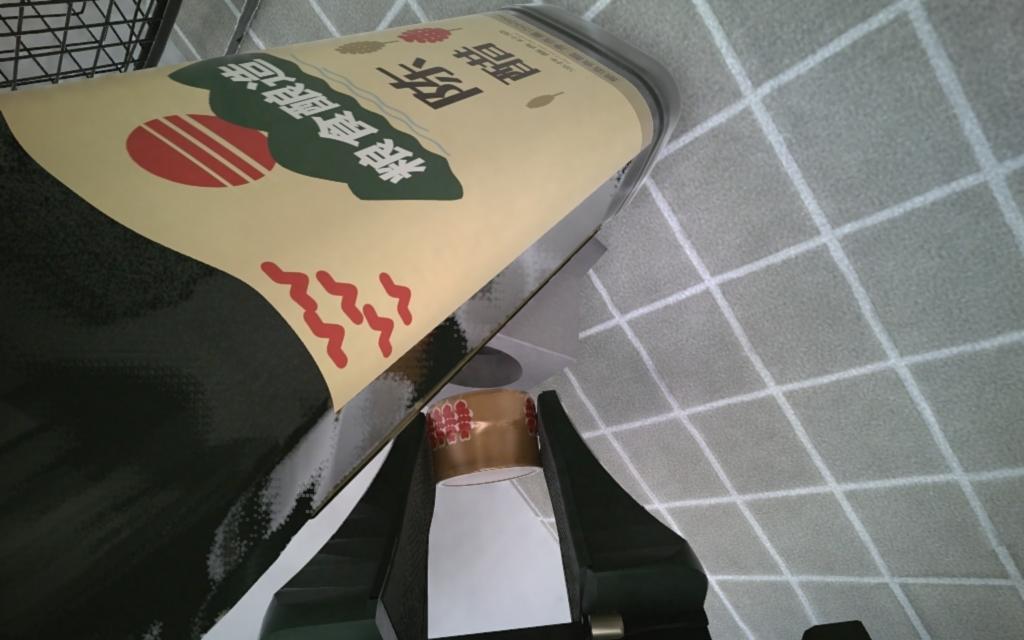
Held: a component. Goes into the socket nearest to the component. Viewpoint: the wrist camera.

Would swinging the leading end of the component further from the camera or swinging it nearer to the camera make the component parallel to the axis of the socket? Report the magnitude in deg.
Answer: Further, 5°
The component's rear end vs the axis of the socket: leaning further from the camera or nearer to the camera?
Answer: Further
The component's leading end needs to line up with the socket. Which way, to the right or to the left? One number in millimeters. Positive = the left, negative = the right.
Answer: 4.8
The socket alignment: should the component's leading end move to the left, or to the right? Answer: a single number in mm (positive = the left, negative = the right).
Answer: 4.8
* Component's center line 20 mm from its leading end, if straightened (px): [471, 468]
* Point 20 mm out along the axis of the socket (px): [461, 424]
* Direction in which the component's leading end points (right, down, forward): [-0.15, -0.91, 0.39]
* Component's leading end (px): [480, 404]
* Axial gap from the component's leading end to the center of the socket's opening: 14.5 mm
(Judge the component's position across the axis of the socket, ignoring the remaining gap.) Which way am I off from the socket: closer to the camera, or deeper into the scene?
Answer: Closer to the camera.
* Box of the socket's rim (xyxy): [417, 342, 522, 388]
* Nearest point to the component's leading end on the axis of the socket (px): [463, 408]
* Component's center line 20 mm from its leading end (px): [488, 469]
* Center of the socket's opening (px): [469, 367]
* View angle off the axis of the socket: 66°
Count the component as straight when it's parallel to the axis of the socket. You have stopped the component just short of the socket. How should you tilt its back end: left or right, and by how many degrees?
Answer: Left, 15°
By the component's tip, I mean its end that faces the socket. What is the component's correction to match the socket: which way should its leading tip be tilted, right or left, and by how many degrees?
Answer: Right, 15 degrees
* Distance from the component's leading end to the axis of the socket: 7.2 mm
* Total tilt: 16°
